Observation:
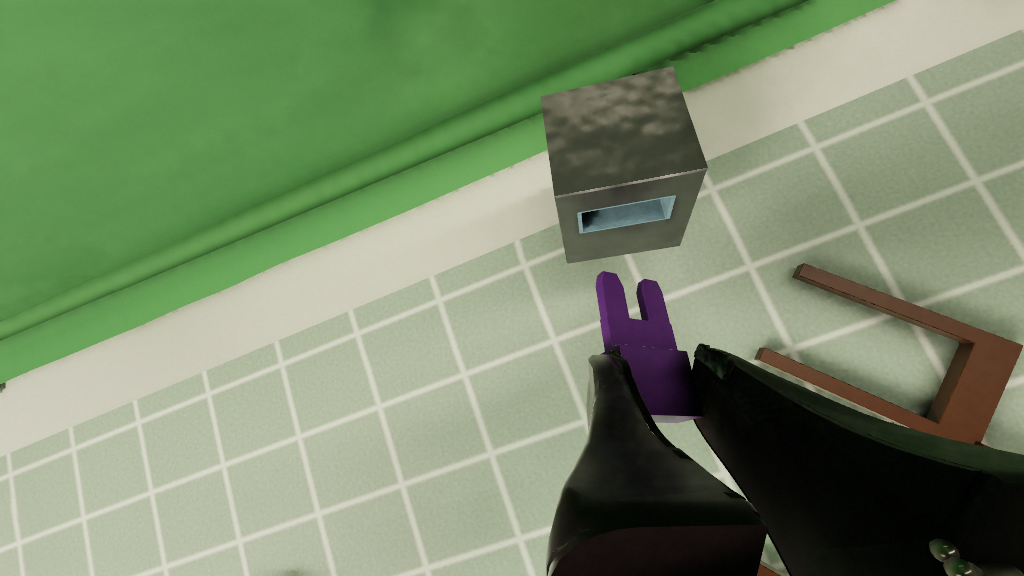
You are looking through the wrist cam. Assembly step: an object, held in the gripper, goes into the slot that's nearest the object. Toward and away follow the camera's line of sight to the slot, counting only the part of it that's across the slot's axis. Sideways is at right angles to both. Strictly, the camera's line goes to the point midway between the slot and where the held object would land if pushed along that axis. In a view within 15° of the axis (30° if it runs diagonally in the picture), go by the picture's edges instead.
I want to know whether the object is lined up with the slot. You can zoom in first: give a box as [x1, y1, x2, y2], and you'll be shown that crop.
[430, 60, 820, 450]
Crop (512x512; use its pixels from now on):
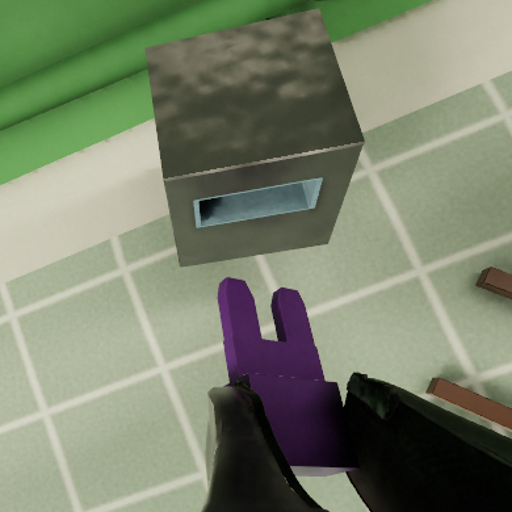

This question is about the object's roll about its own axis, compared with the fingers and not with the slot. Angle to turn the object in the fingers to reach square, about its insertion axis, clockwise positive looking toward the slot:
-21°

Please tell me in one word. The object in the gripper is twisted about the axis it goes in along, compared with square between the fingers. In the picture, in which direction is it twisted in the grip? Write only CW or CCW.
CW

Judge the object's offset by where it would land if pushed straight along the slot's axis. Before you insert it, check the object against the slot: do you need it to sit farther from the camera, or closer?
Closer

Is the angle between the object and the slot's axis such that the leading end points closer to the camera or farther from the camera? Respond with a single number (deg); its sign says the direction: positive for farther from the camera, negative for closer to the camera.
4

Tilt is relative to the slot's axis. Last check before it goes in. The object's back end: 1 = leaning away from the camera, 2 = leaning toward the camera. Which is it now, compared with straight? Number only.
2

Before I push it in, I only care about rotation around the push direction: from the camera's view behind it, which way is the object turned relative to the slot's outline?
Clockwise

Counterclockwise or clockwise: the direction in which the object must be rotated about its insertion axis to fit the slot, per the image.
counterclockwise

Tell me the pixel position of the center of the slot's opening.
(255, 204)

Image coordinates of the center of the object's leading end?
(259, 285)

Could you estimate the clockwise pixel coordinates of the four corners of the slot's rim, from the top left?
(198, 200), (317, 179), (309, 207), (201, 226)

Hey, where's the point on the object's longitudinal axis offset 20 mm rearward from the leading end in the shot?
(273, 356)

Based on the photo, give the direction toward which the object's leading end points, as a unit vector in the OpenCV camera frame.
[-0.04, -0.88, 0.46]

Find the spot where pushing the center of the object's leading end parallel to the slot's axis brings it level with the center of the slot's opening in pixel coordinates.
(250, 242)

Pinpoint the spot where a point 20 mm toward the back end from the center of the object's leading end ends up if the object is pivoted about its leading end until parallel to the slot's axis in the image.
(274, 358)

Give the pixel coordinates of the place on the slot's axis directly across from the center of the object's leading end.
(266, 251)
